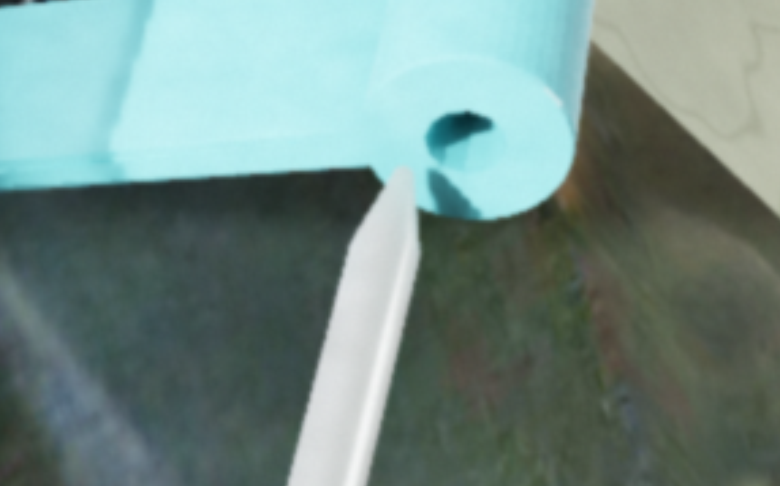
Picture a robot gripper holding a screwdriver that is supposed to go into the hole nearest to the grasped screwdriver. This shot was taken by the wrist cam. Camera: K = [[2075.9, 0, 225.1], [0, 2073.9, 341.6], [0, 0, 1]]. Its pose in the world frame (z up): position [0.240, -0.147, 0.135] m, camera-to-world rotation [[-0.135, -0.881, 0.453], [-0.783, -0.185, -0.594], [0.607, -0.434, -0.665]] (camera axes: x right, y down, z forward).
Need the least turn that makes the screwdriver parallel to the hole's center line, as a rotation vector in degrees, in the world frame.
[3, 8, -3]

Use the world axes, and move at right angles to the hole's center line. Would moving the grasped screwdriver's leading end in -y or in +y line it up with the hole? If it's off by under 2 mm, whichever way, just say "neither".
-y

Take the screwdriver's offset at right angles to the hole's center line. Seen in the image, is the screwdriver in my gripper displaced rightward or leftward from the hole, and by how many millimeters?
Leftward, 4.4 mm

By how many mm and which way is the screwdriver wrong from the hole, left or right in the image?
4.4 mm left

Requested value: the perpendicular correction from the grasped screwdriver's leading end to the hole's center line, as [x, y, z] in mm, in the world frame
[-1.2, -2.6, 3.7]

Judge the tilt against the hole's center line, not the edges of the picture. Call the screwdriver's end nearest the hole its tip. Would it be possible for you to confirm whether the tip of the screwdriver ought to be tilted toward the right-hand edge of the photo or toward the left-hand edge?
It ought to be tilted toward the left-hand edge.

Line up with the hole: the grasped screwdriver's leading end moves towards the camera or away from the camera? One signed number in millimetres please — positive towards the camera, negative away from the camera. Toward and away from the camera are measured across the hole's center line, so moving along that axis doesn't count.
1.5

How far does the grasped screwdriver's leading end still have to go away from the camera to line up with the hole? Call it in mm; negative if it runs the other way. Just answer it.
-1.5

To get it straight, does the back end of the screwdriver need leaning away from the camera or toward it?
Toward the camera

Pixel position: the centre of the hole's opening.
(466,142)

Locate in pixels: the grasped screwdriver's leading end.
(404,172)

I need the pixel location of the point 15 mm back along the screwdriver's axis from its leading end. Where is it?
(365,321)

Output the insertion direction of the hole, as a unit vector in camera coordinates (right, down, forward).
[0.20, -0.73, 0.66]

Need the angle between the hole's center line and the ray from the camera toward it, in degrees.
42

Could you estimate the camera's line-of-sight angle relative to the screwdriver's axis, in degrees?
52

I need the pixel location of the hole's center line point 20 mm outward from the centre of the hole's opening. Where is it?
(434,320)

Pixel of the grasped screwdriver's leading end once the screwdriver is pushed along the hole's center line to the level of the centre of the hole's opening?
(410,145)
